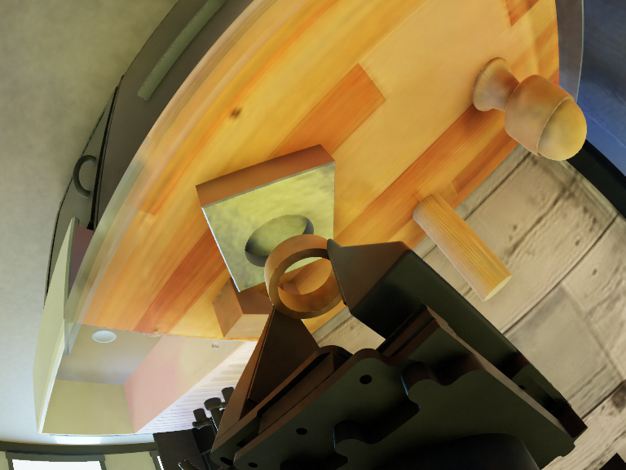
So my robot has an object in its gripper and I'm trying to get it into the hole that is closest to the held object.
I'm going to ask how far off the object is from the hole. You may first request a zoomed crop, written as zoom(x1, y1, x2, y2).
zoom(190, 180, 360, 350)
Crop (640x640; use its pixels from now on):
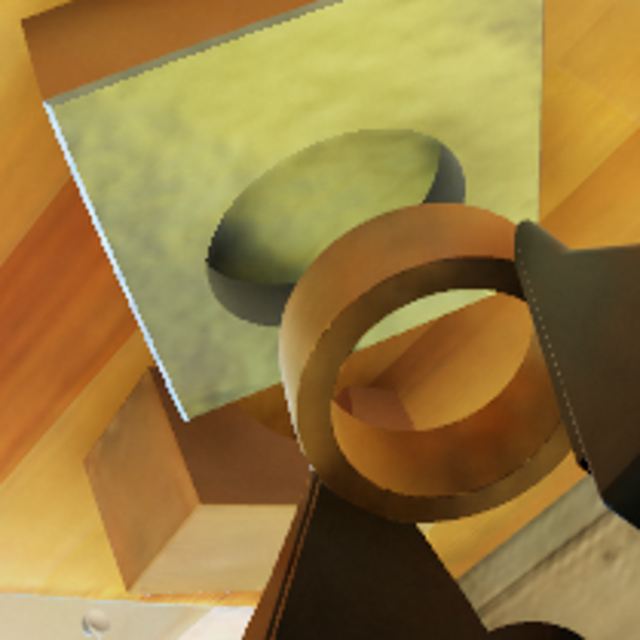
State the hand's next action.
Swing the object's rear end 2° right and 25° farther from the camera, pivoting on its leading end. Shift the object 3.7 mm left. Then slide it straight in.
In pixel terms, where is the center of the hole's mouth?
[339, 234]
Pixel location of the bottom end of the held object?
[424, 337]
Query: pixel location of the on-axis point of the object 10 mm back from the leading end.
[443, 377]
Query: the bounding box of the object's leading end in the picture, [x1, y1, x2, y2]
[278, 202, 563, 456]
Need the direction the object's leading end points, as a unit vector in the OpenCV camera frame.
[-0.27, -0.41, 0.87]
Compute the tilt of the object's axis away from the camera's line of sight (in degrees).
34
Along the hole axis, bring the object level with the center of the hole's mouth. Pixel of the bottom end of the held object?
[361, 221]
